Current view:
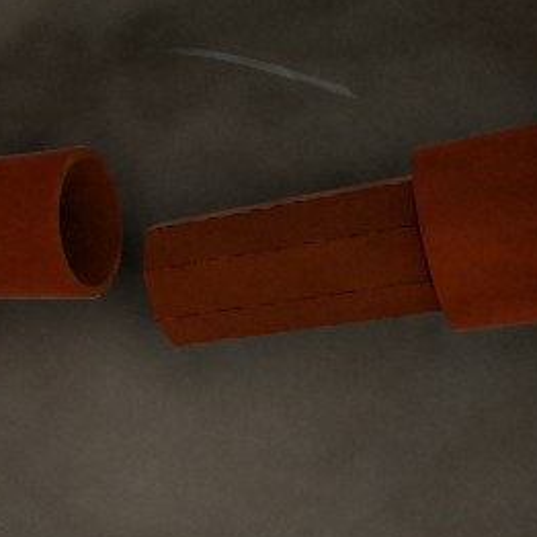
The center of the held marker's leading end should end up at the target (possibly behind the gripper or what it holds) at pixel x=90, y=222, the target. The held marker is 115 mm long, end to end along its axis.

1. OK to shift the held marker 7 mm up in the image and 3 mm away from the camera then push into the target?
Not yet. Swing the held marker's back end 7 deg down in the image and 4 deg towards the camera, pivoting on its leading end. Then make that move, and push it straight in.
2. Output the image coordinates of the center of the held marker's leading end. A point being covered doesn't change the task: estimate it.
(167, 283)
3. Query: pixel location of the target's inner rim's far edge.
(119, 222)
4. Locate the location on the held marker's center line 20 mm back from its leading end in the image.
(360, 251)
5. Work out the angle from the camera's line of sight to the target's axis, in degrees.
63
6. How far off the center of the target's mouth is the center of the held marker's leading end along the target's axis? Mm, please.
11 mm
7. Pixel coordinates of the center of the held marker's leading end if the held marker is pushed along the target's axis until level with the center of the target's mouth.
(79, 285)
